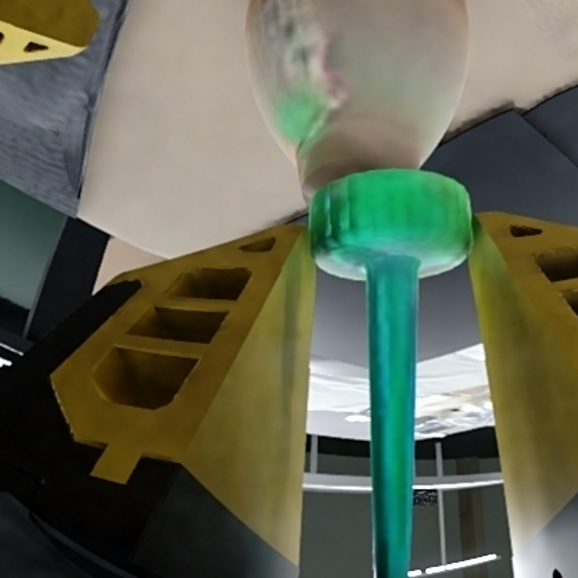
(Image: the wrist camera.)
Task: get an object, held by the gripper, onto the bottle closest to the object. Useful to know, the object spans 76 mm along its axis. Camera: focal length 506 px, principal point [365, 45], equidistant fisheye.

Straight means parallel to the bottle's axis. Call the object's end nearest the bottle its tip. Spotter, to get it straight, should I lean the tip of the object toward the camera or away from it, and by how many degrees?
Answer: Away from the camera, 9.6°

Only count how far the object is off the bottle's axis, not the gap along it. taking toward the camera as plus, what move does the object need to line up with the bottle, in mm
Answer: -2.5 mm

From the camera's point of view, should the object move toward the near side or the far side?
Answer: Toward the far side.

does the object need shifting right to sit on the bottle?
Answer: no

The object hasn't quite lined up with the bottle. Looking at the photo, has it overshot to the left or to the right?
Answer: It has overshot to the right.

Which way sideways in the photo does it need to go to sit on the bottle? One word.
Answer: left
